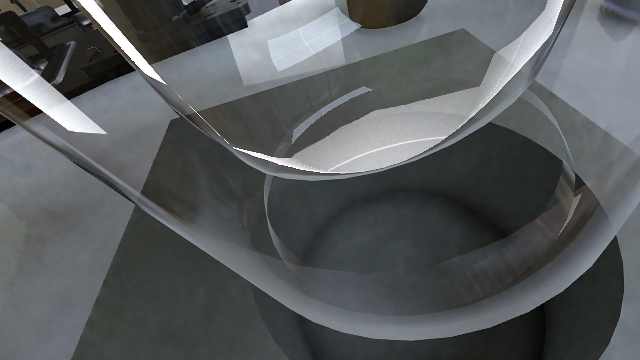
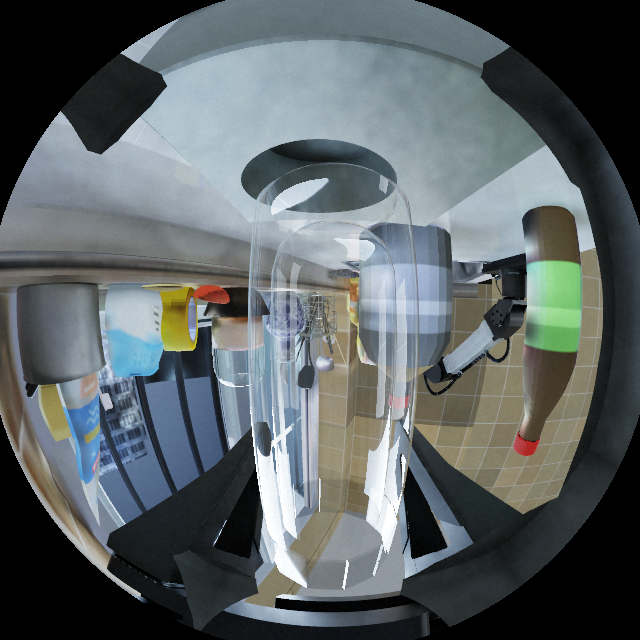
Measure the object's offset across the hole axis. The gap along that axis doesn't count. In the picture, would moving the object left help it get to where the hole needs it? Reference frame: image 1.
No
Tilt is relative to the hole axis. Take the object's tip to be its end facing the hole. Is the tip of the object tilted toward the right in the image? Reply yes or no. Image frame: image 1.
yes
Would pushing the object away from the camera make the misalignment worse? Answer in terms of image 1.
Yes
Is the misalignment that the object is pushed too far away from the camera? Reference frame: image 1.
Yes
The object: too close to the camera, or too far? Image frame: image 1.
Too far
